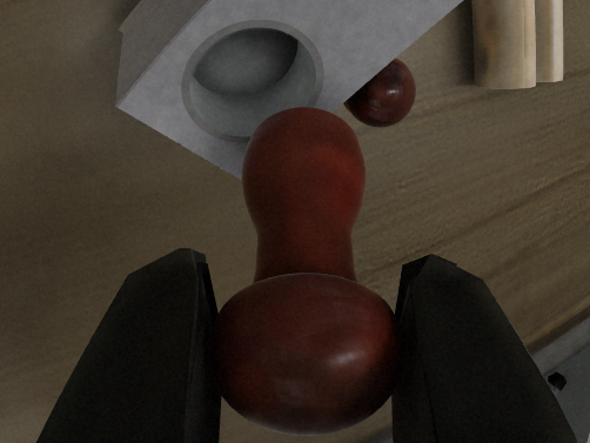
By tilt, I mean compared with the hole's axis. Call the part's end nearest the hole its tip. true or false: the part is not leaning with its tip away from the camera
false
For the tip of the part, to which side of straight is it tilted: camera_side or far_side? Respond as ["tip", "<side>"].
["tip", "far_side"]
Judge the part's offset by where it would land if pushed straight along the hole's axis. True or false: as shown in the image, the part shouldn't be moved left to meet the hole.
False
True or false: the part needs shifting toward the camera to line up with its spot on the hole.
True
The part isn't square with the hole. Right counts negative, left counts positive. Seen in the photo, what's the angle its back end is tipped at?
13°
